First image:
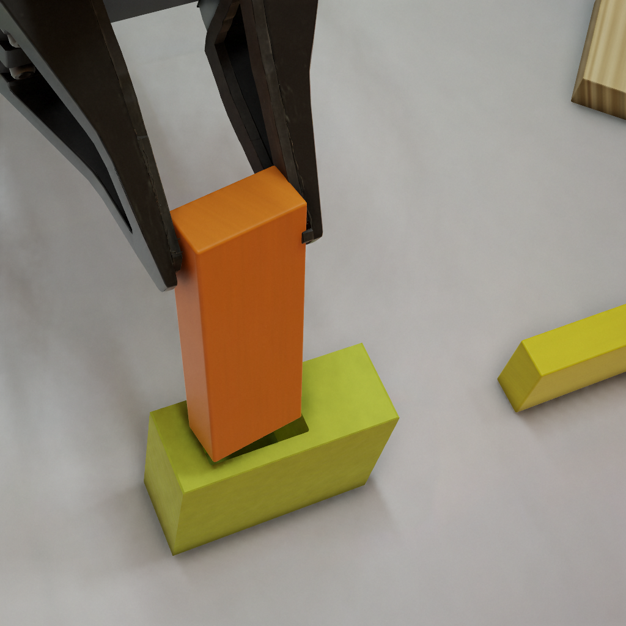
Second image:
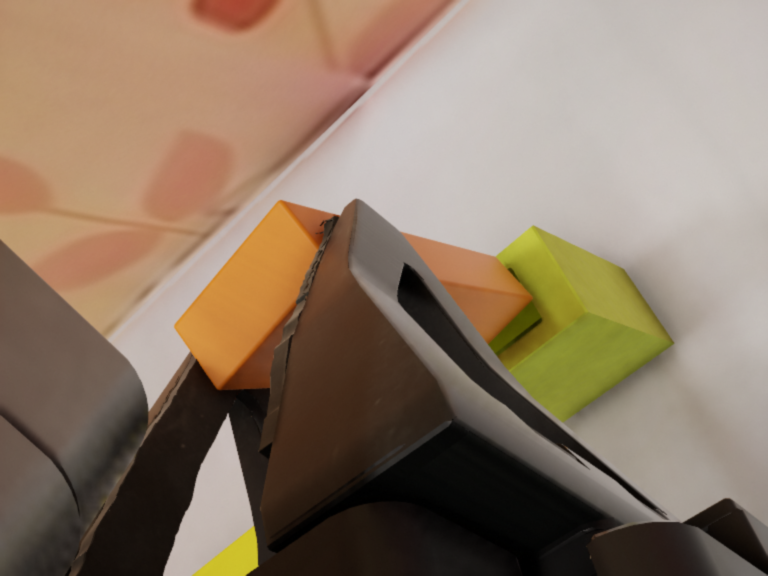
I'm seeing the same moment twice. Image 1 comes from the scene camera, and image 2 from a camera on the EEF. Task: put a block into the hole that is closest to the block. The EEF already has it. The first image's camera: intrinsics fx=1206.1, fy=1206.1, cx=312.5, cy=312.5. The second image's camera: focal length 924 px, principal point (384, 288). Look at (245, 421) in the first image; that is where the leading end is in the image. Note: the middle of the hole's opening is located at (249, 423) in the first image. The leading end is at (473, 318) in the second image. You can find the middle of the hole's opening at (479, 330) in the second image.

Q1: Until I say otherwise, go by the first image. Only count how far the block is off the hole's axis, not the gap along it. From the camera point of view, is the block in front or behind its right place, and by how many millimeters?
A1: In front, 2 mm
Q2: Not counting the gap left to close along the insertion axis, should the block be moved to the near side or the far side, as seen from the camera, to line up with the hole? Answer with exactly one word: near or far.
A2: far
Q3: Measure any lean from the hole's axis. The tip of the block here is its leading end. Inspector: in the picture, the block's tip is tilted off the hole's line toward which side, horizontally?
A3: Right
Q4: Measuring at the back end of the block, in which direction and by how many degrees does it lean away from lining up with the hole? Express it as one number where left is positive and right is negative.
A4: +9°
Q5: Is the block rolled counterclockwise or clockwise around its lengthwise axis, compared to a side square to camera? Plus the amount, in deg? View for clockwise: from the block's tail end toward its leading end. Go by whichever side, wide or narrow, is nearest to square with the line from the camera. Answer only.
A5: counterclockwise, 29°
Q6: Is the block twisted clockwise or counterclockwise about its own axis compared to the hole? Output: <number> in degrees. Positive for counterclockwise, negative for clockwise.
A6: 8
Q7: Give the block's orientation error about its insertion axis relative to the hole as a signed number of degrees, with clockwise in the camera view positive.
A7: -8°
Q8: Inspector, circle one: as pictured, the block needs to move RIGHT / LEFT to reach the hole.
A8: Right
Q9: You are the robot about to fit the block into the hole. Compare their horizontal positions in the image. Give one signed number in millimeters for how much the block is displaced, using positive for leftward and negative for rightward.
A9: +1 mm
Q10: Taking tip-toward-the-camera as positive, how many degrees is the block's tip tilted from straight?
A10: 7 degrees
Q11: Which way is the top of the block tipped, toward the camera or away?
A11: away
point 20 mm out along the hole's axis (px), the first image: (257, 393)
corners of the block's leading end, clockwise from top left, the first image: (188, 426), (275, 381), (302, 417), (214, 463)
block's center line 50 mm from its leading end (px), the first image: (241, 313)
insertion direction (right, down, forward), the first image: [-0.15, 0.49, 0.86]
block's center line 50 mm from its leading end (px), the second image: (370, 308)
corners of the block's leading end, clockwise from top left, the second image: (495, 255), (534, 298), (452, 381), (416, 337)
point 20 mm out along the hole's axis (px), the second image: (433, 318)
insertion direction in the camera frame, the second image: [0.60, 0.18, 0.78]
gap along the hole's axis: 5 mm
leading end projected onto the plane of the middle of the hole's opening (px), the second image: (484, 321)
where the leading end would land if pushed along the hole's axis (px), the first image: (243, 428)
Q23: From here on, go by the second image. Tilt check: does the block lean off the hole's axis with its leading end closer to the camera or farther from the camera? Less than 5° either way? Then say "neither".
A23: farther
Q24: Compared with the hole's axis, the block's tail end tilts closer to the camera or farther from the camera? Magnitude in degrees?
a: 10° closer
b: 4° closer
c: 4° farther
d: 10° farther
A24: a
